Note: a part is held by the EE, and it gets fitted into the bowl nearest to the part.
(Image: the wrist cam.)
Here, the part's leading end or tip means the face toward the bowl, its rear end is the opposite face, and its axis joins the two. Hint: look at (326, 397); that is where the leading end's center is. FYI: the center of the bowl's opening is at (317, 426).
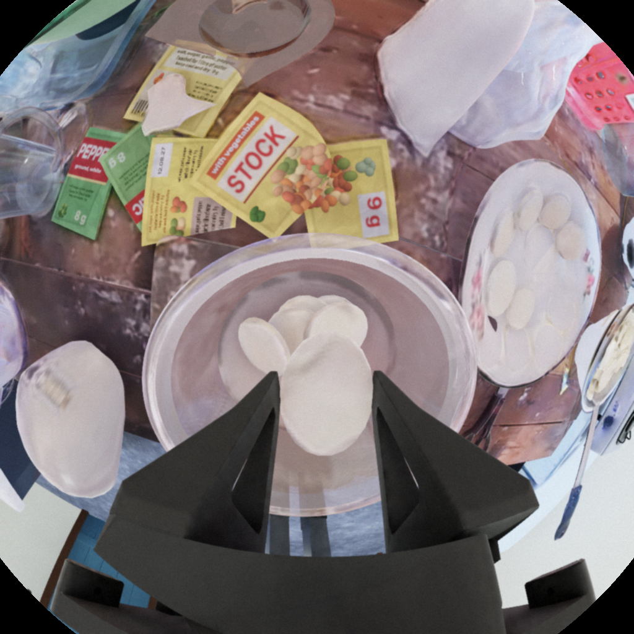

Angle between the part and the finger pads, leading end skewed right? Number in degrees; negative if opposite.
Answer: 4
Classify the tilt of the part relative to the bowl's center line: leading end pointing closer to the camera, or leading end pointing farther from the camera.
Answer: Farther
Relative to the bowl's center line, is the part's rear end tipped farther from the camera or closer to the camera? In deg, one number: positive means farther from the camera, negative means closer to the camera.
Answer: -6
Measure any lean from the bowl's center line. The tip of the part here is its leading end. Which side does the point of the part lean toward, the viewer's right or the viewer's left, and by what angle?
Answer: The viewer's right, 10°
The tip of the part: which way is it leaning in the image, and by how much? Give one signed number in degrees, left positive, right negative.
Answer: -10°
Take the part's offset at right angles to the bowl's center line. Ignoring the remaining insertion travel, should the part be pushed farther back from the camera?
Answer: Yes.
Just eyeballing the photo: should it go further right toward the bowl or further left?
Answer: It should go further left.
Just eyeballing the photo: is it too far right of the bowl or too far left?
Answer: It's too far right.
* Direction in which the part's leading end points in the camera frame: [0.10, -0.24, 0.97]
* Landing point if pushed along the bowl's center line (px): (324, 390)
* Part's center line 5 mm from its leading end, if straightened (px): (327, 404)
